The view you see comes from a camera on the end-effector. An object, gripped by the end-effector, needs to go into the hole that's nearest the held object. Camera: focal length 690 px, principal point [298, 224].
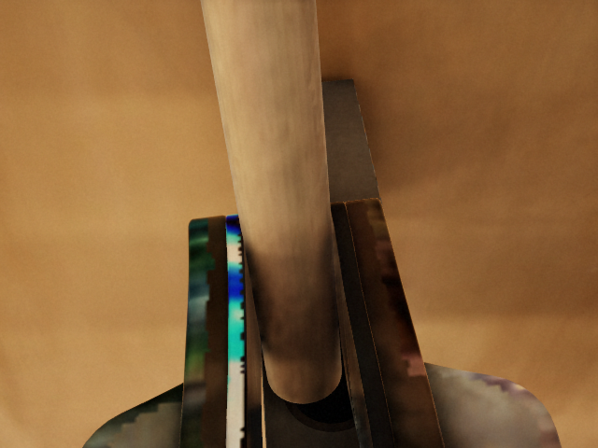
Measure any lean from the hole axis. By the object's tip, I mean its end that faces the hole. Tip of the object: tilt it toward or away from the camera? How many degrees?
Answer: Away, 9°
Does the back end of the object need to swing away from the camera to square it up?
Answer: No
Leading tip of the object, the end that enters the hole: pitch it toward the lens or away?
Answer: Away
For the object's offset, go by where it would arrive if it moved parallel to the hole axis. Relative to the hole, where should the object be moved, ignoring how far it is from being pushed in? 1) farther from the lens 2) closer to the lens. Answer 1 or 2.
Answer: 2
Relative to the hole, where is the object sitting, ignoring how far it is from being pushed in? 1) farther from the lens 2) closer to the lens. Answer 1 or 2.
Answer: 1
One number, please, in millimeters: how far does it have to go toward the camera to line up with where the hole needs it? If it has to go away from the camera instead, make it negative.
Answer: +1.5 mm
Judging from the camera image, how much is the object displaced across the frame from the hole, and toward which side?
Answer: 4.0 mm toward the left
